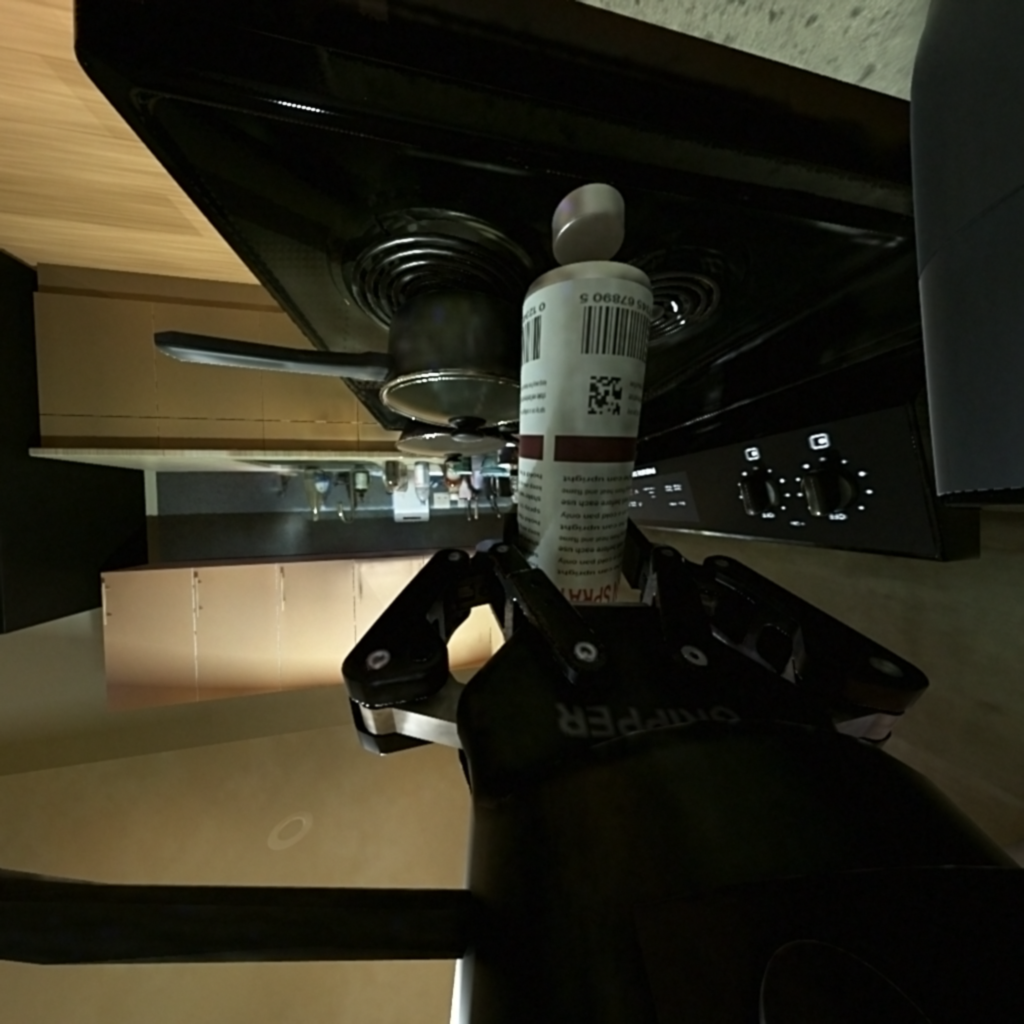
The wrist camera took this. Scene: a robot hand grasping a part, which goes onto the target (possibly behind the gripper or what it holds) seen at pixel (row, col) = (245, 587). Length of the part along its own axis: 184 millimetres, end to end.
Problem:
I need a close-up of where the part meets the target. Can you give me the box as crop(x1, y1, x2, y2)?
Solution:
crop(370, 130, 840, 600)
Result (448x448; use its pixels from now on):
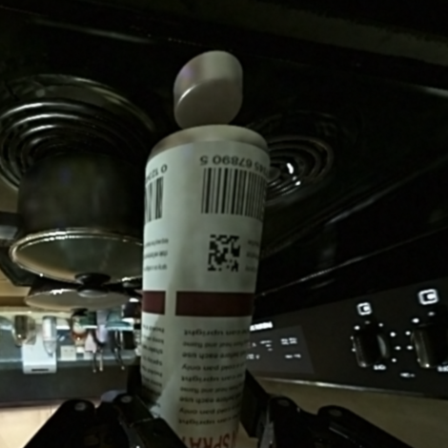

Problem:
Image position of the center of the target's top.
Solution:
[207, 110]

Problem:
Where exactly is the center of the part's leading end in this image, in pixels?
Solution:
[206, 154]

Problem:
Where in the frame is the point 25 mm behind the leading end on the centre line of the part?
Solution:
[202, 216]

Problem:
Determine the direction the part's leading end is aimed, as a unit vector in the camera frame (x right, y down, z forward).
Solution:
[0.02, -0.97, -0.24]

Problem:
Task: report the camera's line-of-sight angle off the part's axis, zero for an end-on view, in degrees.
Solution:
69

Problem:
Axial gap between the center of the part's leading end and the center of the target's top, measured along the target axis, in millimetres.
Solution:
8.0 mm

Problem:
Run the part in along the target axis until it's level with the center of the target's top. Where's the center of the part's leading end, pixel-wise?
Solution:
[205, 136]

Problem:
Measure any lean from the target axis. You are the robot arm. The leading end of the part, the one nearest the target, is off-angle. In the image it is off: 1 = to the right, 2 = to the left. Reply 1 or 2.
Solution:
1

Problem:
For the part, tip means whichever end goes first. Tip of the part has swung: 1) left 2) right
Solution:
2

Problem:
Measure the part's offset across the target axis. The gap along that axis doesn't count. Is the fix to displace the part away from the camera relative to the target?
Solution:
No

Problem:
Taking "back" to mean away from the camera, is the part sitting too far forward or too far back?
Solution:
too far back

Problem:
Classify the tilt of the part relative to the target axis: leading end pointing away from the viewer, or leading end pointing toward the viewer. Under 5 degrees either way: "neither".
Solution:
toward

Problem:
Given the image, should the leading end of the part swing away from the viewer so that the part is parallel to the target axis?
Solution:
yes

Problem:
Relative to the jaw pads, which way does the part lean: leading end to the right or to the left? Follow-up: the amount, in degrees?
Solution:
0 degrees

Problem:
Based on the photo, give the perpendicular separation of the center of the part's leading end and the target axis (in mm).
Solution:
13.9
